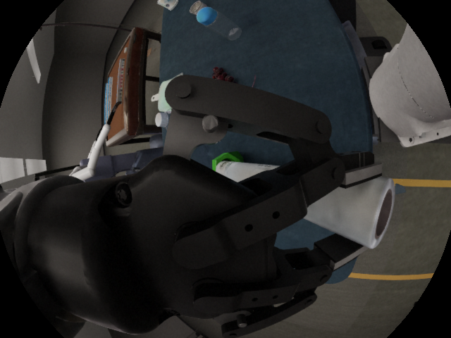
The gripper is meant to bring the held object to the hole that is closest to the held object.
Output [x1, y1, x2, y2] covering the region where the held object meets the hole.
[190, 120, 290, 220]
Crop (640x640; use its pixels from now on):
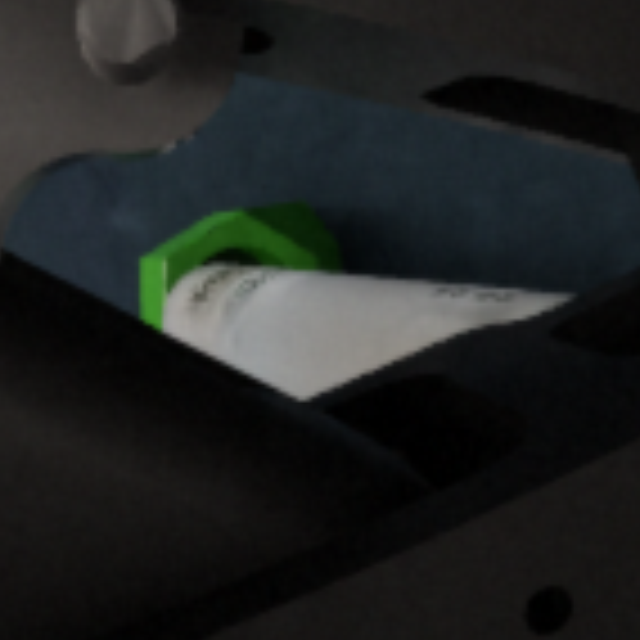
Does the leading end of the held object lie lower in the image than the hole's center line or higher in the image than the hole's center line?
Lower
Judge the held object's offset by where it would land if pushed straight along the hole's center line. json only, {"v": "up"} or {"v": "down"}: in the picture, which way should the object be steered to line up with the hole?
{"v": "up"}
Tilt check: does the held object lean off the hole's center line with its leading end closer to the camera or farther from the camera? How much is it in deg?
1 degree farther
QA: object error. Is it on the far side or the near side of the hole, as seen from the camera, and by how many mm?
Near side, 8 mm
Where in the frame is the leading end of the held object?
[217, 321]
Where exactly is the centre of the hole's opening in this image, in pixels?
[243, 304]
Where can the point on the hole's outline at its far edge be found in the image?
[297, 315]
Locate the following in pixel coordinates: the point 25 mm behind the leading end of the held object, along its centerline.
[240, 328]
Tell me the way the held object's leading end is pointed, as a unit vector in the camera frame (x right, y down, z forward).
[-0.28, -0.07, 0.96]
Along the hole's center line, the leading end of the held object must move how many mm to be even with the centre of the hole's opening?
Hard to tell from this far: roughly 0 to 11 mm. A closer look would settle it.
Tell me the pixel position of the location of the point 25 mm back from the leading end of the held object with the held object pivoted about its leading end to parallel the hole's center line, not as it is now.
[241, 327]
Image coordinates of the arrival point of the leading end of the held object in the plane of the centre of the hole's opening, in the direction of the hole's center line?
[217, 321]
